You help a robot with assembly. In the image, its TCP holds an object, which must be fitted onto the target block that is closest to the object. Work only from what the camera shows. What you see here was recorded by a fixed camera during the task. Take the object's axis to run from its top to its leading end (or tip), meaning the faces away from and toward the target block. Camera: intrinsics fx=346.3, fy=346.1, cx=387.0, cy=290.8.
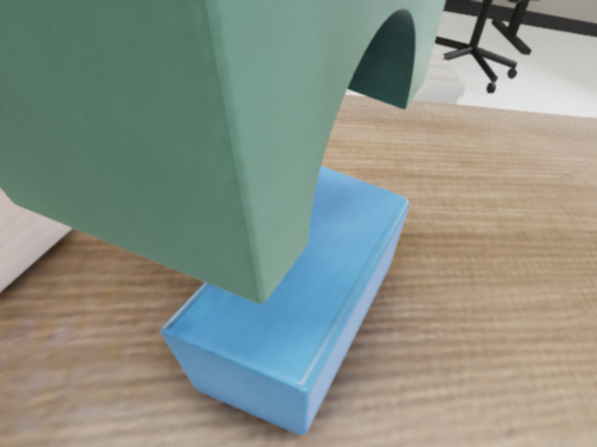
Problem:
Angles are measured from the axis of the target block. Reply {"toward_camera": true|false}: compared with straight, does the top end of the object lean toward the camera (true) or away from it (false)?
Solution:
{"toward_camera": true}
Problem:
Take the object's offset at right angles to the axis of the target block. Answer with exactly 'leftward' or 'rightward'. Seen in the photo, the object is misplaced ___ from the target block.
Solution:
leftward
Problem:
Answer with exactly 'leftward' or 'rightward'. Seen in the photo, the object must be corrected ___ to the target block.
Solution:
rightward
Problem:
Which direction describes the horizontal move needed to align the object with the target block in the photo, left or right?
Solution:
Right
